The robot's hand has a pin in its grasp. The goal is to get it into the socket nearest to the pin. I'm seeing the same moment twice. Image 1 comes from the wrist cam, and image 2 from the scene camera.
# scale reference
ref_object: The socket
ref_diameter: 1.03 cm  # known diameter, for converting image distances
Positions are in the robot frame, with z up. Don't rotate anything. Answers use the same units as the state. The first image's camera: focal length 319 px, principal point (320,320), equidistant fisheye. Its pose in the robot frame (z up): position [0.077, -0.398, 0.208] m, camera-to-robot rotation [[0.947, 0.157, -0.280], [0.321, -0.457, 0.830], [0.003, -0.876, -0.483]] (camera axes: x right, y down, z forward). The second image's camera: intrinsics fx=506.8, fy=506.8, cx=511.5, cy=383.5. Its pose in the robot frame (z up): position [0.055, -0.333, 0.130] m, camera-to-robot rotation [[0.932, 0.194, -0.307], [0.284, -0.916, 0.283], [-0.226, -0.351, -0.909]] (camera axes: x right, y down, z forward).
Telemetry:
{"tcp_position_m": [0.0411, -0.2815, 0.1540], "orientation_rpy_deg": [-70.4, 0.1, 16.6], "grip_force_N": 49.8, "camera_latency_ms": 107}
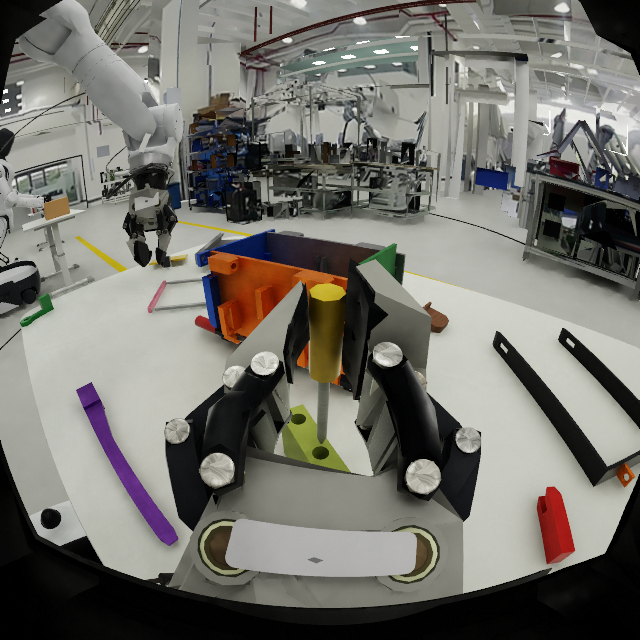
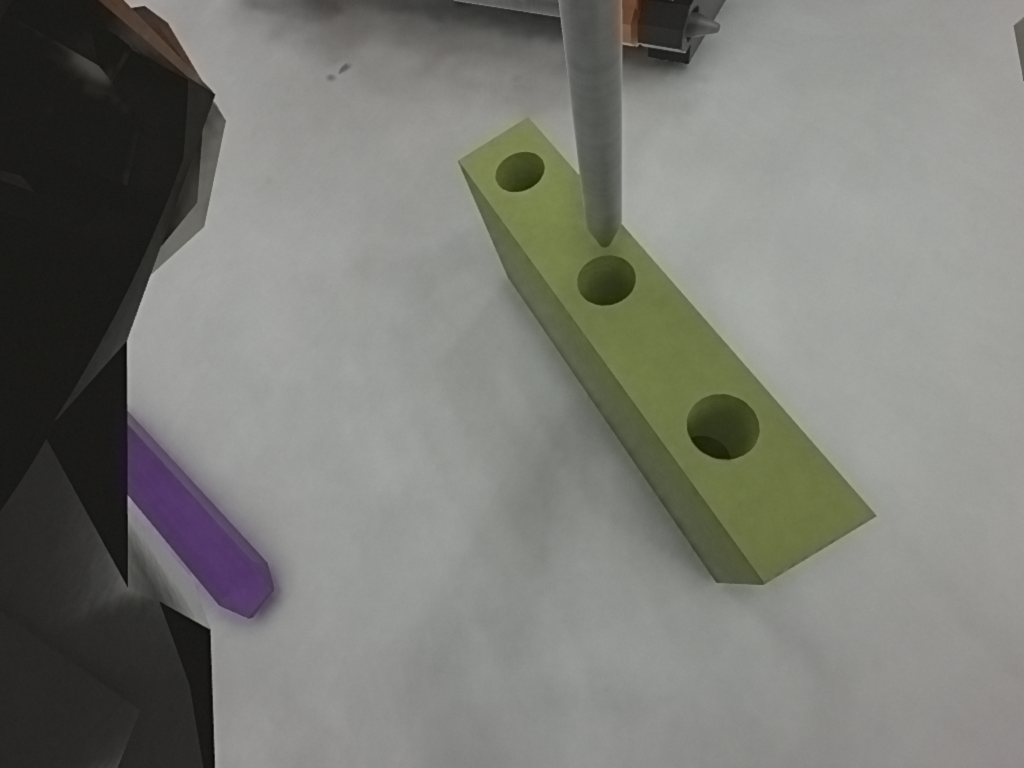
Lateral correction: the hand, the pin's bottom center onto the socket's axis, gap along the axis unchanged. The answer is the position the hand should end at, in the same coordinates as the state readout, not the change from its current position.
[0.0427, -0.2880, 0.1540]
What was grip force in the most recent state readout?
49.8 N
